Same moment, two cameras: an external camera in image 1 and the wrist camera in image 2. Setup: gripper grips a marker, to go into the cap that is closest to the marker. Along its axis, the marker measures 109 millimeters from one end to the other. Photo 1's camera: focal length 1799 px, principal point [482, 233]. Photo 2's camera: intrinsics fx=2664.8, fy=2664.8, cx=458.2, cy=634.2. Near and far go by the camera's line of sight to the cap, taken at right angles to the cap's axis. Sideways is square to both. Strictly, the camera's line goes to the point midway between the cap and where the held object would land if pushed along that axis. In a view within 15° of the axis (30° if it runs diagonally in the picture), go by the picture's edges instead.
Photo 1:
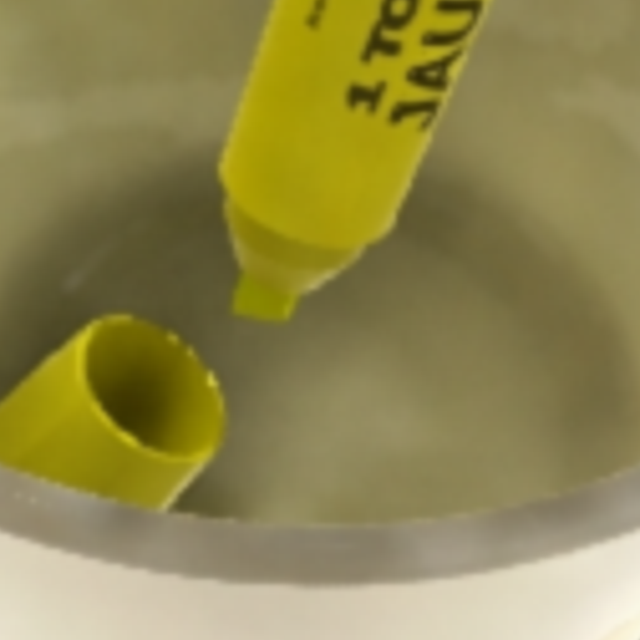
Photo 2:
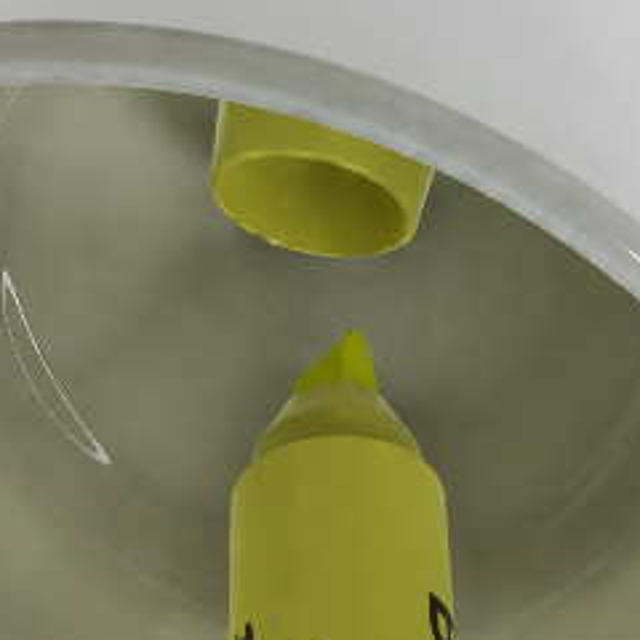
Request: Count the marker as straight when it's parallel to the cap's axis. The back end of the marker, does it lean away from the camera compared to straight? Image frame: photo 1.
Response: No
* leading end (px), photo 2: [339, 341]
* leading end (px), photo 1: [252, 320]
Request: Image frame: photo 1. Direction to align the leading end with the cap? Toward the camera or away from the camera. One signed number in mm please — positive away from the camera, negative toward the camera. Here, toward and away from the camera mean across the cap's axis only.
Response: -8.4
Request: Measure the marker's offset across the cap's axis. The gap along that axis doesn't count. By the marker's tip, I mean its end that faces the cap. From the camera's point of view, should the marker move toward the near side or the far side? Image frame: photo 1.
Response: Toward the near side.
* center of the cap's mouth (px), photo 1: [153, 387]
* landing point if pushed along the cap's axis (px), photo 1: [208, 362]
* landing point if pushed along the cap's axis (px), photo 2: [356, 263]
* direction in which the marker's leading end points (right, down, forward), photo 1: [-0.35, 0.76, 0.55]
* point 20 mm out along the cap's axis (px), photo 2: [258, 444]
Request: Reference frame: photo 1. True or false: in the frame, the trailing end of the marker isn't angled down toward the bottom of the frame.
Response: True
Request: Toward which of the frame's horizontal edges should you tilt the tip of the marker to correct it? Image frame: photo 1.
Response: Toward the top edge
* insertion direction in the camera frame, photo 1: [-0.65, 0.60, 0.46]
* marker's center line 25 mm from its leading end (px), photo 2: [346, 599]
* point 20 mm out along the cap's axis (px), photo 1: [288, 255]
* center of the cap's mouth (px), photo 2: [312, 206]
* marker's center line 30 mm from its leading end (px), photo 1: [352, 55]
